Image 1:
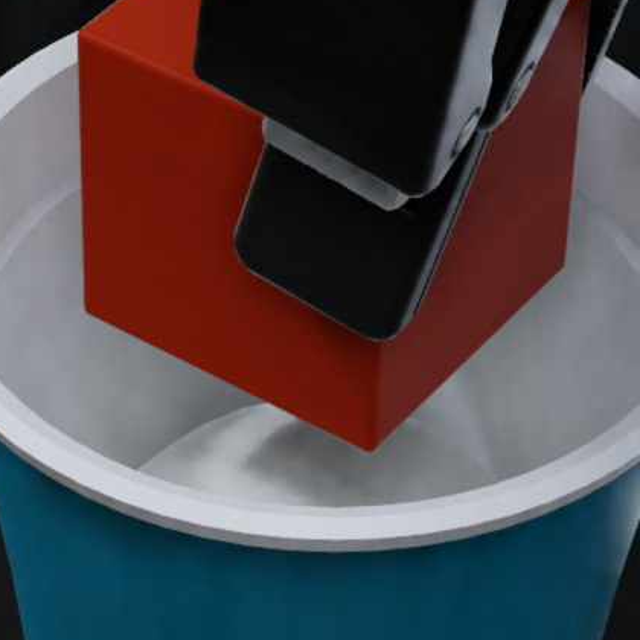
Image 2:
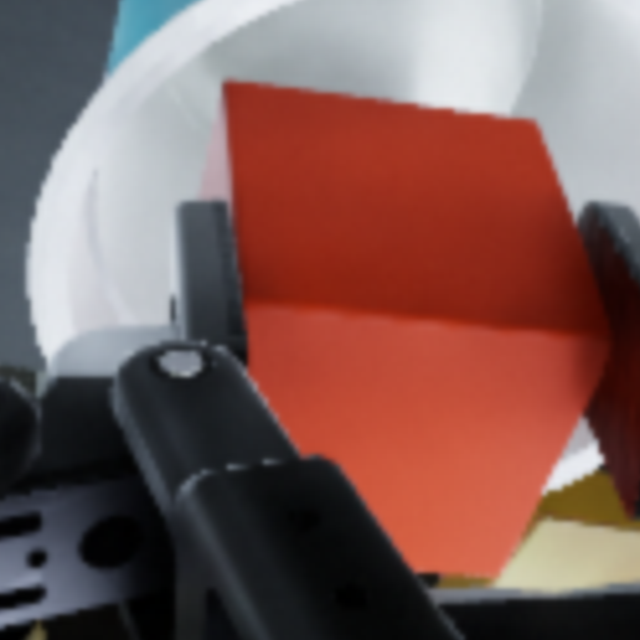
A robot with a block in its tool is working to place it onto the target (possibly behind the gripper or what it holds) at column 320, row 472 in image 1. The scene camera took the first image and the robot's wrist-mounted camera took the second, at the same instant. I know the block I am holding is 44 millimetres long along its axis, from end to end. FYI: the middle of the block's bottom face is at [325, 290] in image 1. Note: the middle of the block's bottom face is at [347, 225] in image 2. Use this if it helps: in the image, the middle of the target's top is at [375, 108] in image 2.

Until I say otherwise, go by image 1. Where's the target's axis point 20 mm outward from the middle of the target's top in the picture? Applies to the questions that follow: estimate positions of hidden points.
[325, 359]

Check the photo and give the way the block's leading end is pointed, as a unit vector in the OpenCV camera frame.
[0.02, 0.74, 0.67]

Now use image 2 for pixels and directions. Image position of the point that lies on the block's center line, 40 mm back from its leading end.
[384, 434]

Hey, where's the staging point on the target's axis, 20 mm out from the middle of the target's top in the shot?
[397, 185]

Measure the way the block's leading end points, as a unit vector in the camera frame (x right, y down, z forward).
[0.01, -0.61, 0.79]

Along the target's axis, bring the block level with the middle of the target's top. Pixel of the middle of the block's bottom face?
[326, 129]

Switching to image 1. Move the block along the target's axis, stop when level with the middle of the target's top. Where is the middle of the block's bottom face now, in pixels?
[320, 427]

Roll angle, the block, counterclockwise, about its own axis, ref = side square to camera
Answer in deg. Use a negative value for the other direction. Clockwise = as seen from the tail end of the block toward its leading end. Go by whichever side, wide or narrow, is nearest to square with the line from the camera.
-34

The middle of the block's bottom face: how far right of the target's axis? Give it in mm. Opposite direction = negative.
-0.3

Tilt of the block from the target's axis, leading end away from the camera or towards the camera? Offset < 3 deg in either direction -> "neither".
neither

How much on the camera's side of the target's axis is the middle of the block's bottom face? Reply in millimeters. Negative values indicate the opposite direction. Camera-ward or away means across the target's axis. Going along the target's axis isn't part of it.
-8.3

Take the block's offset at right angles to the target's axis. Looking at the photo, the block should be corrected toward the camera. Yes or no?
Yes
